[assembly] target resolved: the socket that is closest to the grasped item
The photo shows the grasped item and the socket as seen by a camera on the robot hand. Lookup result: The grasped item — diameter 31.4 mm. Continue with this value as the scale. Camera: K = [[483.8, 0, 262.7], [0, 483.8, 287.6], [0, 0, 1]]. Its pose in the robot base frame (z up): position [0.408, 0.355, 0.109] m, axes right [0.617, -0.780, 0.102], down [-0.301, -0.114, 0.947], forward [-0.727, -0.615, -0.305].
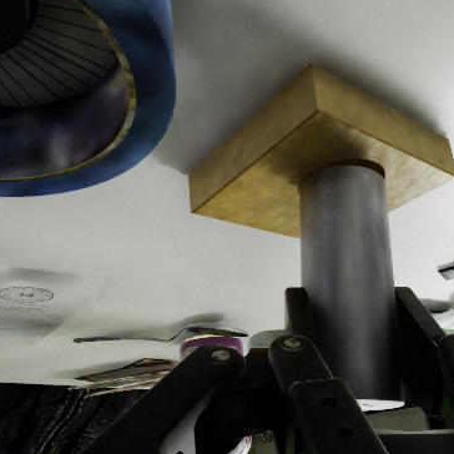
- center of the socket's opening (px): (340, 183)
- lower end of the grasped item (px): (341, 190)
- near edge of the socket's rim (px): (337, 160)
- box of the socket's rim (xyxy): [297, 158, 385, 204]
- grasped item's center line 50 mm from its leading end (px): (348, 319)
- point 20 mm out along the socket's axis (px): (349, 230)
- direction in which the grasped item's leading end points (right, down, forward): [0.01, -0.94, 0.34]
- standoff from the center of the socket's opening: 5.7 mm
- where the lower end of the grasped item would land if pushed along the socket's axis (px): (339, 176)
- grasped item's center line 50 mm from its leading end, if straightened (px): (364, 320)
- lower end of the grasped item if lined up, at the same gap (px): (343, 196)
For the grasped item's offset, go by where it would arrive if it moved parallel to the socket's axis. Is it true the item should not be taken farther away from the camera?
No
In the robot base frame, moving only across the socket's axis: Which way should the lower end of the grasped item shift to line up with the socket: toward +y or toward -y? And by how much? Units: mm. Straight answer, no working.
-y, 4.2 mm
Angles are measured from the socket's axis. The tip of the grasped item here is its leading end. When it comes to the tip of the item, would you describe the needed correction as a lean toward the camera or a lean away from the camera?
Toward
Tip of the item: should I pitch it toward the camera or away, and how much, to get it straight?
Toward, 4°
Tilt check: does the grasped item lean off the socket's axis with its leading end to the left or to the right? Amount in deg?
right, 6 degrees
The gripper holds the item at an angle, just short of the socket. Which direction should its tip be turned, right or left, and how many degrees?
Left, 6 degrees
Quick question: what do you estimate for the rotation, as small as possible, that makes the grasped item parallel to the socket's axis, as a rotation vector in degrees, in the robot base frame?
[7, 2, 0]
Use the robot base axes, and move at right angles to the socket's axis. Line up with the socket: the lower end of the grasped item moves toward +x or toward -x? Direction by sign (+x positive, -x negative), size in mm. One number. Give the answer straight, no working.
-3.2
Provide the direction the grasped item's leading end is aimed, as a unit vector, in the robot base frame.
[0.04, -0.11, -0.99]
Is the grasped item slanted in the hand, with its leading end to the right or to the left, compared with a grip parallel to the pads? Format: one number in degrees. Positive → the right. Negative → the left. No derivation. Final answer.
1
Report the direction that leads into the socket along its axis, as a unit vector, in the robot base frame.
[0.00, 0.00, -1.00]
